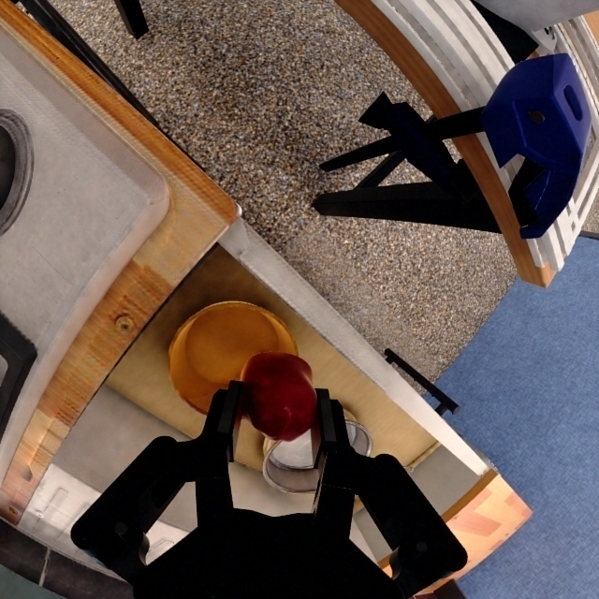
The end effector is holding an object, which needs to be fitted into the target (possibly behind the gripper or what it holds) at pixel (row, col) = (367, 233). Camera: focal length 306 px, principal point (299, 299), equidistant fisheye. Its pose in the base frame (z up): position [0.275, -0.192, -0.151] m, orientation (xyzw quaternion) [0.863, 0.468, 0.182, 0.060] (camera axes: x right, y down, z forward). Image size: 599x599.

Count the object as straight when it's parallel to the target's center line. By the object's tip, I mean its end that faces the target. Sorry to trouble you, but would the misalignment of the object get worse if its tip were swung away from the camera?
No
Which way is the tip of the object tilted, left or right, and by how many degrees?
Right, 5.4 degrees
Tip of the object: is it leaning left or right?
Right.
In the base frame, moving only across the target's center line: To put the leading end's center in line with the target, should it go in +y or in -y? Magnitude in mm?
19 mm -y
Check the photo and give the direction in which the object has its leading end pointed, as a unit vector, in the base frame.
[0.00, 0.10, -0.99]
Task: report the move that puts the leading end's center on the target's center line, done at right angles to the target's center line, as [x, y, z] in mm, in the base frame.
[-12.8, -18.7, 0.0]
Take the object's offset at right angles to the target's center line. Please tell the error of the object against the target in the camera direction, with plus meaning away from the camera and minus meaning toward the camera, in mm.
+5 mm
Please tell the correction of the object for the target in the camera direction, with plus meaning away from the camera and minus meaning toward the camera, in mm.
-5 mm
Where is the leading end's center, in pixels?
(275, 380)
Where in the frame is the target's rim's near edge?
(218, 308)
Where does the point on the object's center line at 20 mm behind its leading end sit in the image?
(279, 402)
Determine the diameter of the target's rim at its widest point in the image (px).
125
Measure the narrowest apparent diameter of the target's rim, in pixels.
110
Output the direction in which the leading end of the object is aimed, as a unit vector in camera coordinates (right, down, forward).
[-0.17, -0.33, 0.93]
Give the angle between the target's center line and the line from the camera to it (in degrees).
28.7
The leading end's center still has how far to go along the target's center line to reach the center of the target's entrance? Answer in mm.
18 mm
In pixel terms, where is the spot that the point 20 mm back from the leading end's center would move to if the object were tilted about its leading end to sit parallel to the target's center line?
(283, 400)
